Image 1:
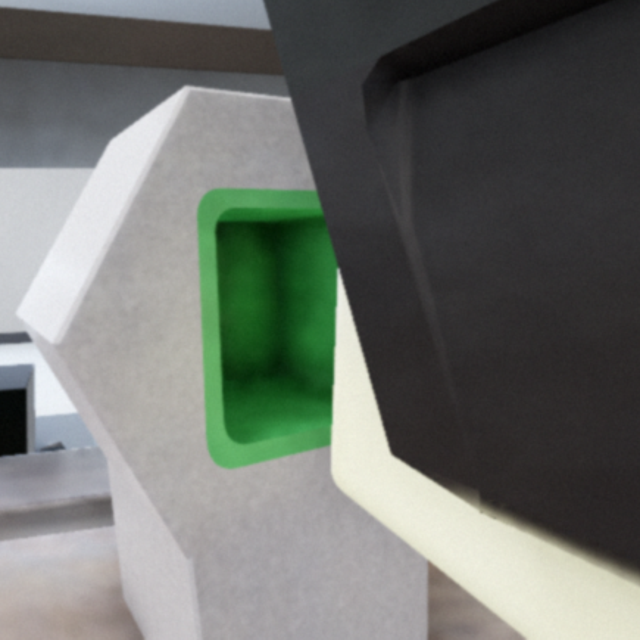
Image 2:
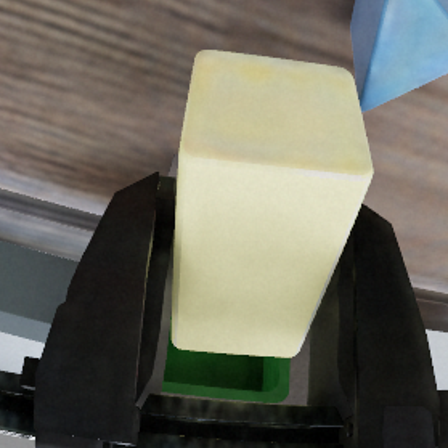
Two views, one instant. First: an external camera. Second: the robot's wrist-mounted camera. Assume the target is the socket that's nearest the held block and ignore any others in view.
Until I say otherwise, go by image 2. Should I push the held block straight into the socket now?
No. Tilt the held block's tail end 2° right and 9° towards the camera, pivoting on its leading end. Move the held block 2 mm left. Then slide it straight in.
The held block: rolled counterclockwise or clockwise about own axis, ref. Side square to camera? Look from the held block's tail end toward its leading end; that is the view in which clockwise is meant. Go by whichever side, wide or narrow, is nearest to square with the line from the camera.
counterclockwise
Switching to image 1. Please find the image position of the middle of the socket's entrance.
(311, 316)
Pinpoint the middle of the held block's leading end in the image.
(427, 335)
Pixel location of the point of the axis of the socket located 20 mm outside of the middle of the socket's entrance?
(427, 335)
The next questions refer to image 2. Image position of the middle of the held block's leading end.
(236, 300)
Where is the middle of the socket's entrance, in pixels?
(220, 327)
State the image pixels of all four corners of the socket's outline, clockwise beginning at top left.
(167, 265), (282, 279), (278, 392), (152, 380)
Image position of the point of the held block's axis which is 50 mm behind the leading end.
(269, 148)
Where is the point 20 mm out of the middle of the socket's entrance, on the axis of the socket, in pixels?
(227, 300)
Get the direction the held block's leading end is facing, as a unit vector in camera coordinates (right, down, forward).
[-0.17, 0.71, 0.69]
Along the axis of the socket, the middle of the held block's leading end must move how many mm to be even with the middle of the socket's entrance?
22 mm
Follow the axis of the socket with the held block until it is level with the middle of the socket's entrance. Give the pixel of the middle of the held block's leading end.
(227, 330)
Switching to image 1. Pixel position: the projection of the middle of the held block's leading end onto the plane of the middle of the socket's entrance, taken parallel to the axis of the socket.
(300, 314)
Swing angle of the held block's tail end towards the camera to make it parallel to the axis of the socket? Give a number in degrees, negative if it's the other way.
3
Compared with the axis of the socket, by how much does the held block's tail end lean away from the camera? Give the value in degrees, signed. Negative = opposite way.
3
